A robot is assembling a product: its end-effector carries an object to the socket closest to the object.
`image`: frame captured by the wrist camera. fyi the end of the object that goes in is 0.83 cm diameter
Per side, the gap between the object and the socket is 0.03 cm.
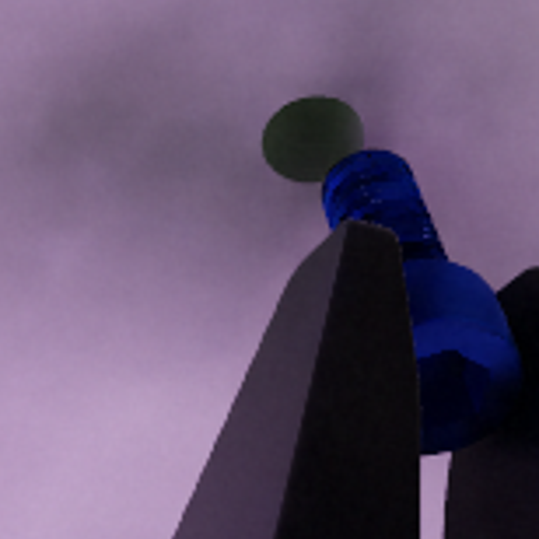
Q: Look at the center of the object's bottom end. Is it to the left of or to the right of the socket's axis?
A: Right

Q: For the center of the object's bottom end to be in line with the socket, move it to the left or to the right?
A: Left

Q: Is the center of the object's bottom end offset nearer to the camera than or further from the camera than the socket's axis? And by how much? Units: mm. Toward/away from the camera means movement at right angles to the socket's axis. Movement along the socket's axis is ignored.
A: Further, 2.5 mm

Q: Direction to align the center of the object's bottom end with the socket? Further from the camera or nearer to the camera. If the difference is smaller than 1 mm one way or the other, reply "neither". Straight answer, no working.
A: Nearer

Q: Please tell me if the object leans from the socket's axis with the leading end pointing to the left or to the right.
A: Left

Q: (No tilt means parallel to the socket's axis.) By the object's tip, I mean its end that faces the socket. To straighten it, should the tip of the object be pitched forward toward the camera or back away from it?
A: The tip should be pitched forward toward the camera.

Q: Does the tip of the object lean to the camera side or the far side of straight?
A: It leans to the far side, by 2°.

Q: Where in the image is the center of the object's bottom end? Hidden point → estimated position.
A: [366, 186]

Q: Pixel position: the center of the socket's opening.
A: [314, 140]

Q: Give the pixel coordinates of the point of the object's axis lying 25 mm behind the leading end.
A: [425, 365]

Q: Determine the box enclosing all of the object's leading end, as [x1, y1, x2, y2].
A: [319, 145, 413, 225]

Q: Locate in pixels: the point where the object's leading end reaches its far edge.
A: [376, 224]

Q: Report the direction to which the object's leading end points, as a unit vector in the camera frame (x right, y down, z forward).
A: [-0.16, -0.50, 0.85]

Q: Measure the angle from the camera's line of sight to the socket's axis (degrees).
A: 35°

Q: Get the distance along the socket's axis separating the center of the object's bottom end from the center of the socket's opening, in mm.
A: 5.1 mm

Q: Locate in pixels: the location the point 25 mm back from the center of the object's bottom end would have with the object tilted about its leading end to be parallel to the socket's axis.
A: [418, 377]

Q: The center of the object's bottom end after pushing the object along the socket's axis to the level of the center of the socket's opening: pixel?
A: [357, 153]

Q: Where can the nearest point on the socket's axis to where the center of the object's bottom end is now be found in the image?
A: [321, 173]
